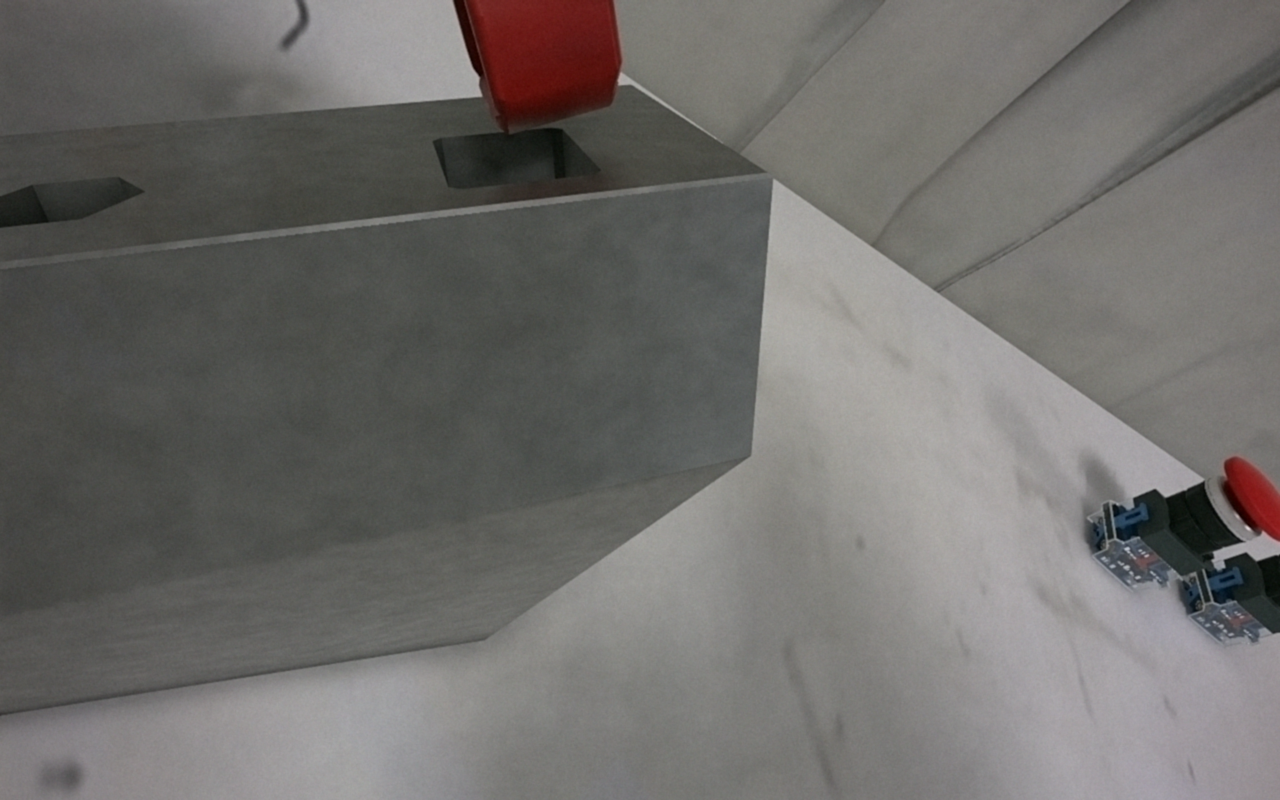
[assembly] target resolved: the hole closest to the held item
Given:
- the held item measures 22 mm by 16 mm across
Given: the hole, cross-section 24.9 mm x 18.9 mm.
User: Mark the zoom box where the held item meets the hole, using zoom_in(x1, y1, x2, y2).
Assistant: zoom_in(330, 0, 770, 440)
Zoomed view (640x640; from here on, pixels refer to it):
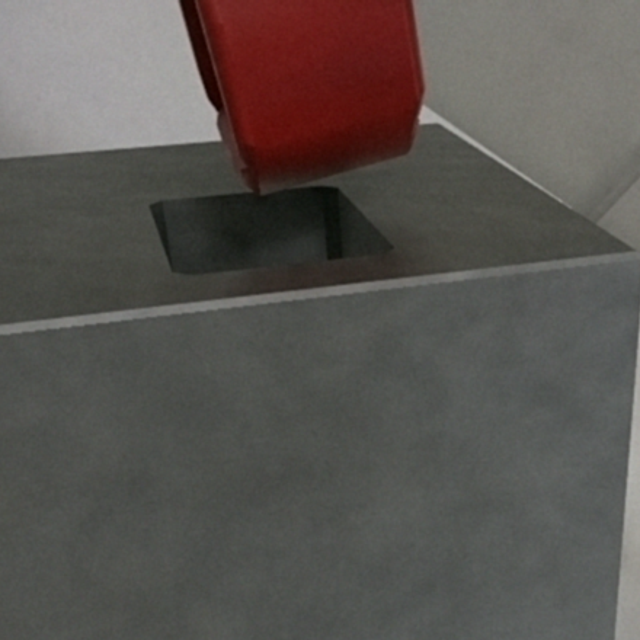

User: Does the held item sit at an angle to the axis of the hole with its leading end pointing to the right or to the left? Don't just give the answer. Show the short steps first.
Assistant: Leading end at (322, 157)
10 mm back along its center line: (296, 41)
If it were straight, that would be at (313, 35)
The difference has a component of 17.7 px to the left
At about 11.79 px/mm, that's 17.7 / 11.79 = 1.5 mm
Its rear end leans asin(1.5 / 10) = 9° that way, so its leading end points to the right
Final answer: right

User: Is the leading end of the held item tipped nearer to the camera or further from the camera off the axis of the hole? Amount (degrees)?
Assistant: further, 9°

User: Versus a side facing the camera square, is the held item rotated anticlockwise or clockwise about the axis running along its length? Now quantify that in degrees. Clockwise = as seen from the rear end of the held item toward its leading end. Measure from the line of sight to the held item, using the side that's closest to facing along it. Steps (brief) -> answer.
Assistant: Across its leading end, its midline runs from (237, 180) to (405, 134)
Square to the camera, that would run from (236, 175) to (408, 138)
So it's rolled about 9° anticlockwise
Final answer: anticlockwise, 9°

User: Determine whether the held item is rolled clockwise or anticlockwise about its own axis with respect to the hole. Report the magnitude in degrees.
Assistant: 0°

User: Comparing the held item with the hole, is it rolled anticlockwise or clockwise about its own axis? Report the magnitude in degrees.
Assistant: 0°
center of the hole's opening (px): (264, 225)
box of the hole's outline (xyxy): [147, 184, 399, 277]
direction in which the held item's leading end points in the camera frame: [0.14, 0.72, 0.67]
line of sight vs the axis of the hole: 75°
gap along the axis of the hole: 5.4 mm
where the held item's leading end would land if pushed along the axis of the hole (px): (327, 218)
